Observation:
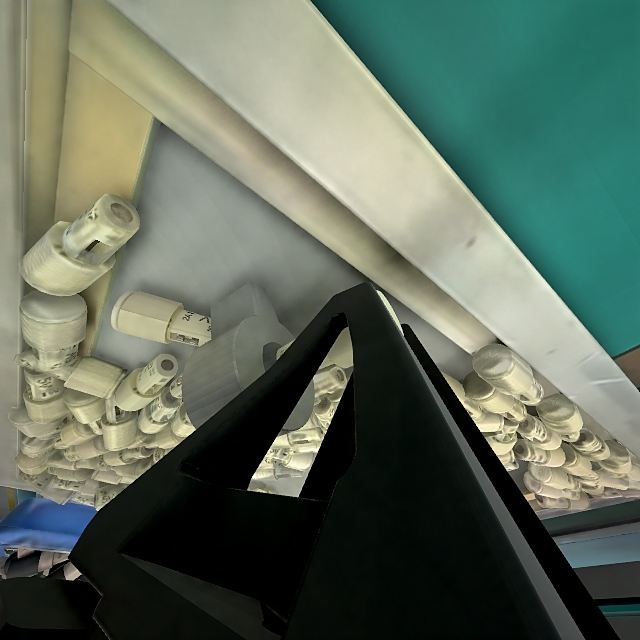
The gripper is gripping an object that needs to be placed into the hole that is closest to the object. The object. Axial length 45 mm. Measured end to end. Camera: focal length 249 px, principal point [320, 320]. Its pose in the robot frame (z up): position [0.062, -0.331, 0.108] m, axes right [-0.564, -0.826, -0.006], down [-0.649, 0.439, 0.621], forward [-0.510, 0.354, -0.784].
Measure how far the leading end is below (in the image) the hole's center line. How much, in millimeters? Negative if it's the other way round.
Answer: 0.1
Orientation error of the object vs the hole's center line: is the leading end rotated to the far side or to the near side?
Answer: far side
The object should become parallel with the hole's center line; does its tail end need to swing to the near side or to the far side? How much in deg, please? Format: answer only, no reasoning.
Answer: far side, 3°
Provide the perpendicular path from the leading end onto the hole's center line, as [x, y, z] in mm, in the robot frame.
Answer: [0.4, 0.0, 0.3]
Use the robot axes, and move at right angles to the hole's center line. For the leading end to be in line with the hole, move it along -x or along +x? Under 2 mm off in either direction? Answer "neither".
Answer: neither
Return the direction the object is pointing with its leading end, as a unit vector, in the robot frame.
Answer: [-0.04, 1.00, -0.04]
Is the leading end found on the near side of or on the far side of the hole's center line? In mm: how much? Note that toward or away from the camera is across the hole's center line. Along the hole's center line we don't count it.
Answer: far side, 0.4 mm
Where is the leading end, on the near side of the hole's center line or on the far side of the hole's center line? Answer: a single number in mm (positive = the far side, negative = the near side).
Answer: 0.4
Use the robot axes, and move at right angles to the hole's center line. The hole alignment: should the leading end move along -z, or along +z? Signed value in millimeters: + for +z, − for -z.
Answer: 0.3
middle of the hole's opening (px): [281, 367]
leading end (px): [286, 365]
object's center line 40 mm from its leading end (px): [378, 321]
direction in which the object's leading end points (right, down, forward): [-0.80, 0.44, 0.41]
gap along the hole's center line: 2.4 mm
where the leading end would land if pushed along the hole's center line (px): [281, 367]
